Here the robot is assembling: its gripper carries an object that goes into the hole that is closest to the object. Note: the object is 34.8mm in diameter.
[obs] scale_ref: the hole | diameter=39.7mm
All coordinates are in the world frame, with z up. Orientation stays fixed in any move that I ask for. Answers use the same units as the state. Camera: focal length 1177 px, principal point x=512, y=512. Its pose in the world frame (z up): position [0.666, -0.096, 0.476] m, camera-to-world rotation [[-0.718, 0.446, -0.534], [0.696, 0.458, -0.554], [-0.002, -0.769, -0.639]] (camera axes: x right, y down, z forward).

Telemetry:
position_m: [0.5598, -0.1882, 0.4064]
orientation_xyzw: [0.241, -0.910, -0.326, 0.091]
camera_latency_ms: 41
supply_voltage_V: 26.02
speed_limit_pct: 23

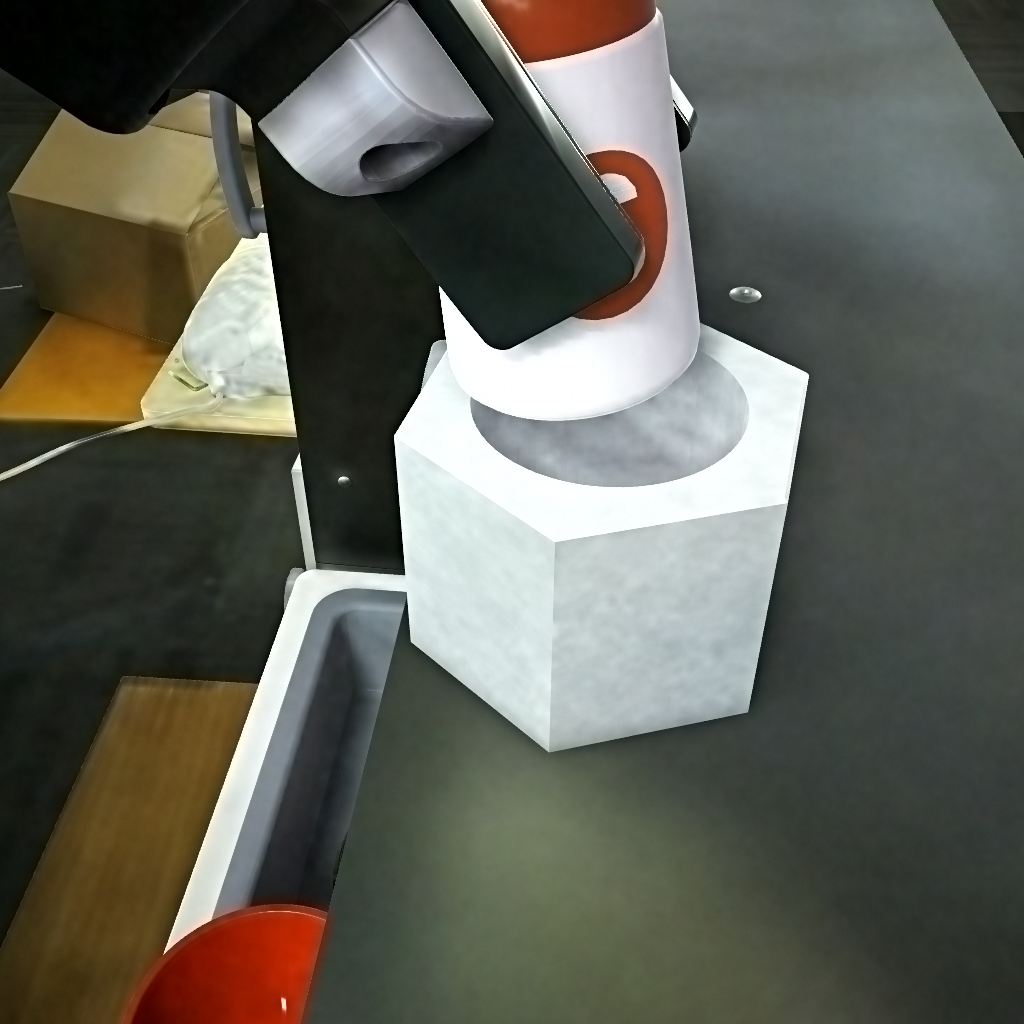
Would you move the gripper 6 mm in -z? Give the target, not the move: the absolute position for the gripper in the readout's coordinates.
[0.5598, -0.1882, 0.4004]
